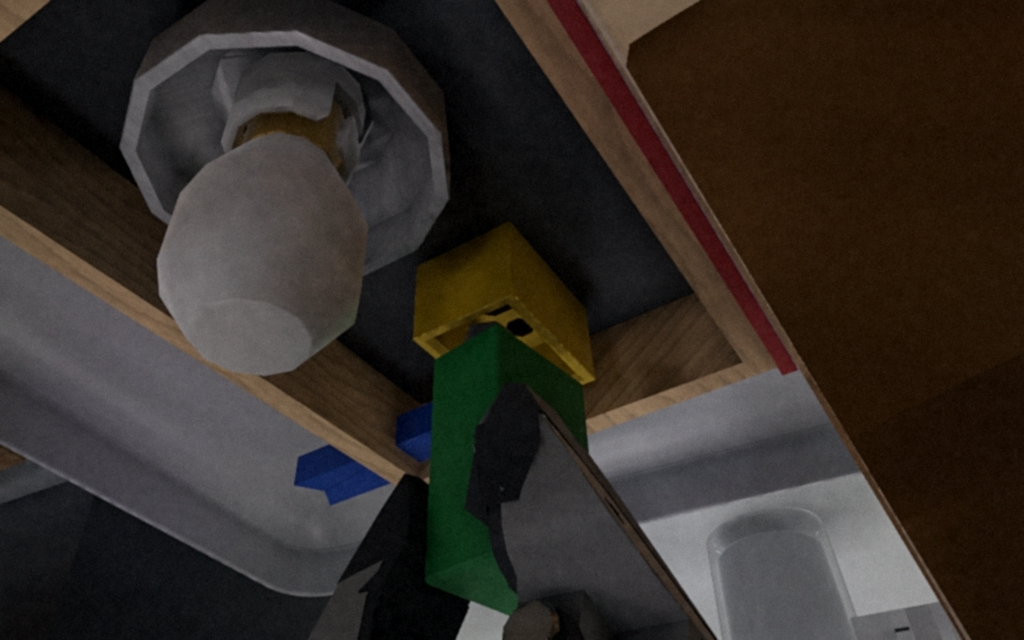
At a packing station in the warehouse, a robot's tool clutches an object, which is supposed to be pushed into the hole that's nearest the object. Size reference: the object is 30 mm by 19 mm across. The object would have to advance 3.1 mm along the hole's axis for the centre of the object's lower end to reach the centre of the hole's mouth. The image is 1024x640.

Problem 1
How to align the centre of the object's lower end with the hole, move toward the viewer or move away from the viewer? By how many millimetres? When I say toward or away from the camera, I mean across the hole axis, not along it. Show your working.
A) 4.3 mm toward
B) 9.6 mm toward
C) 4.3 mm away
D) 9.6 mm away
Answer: Leading end at (504, 345), hole at (507, 360)
Gap along the axis ≈ 3.1 mm
Pushed straight in, it lands at (504, 335)
Its miss has a component of 25.9 px toward the viewer
Scale that way ≈ 2.69 px/mm
Offset = 25.9 / 2.69 = 9.6 mm
Final answer: D
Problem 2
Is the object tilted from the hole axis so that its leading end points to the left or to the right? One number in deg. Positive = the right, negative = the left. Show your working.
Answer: Leading end at (504, 345)
50 mm back along its center line: (510, 559)
If it were straight, that would be at (514, 558)
The difference has a component of 3.8 px to the left
At about 5.44 px/mm, that's 3.8 / 5.44 = 0.7 mm
Its back end leans asin(0.7 / 50) = 1° that way, so its leading end points to the right
Final answer: +1
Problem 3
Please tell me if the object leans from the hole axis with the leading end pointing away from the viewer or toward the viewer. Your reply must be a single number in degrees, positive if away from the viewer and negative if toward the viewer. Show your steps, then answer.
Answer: If it were straight, the object would be seen about 51° from end-on
It's seen about 52° from end-on
Its back end leans 52 - 51 = 1° away from the viewer, so its leading end points toward the viewer
Final answer: -1
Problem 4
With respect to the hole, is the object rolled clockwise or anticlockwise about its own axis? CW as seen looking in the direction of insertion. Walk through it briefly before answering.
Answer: Across its leading end, its midline runs from (488, 354) to (522, 336)
Matched to the hole, that would run from (486, 353) to (524, 337)
So it's rolled about 9° anticlockwise
Final answer: Anticlockwise
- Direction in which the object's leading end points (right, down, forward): [-0.03, -0.77, 0.64]
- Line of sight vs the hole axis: 53°
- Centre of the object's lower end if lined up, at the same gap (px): (508, 371)
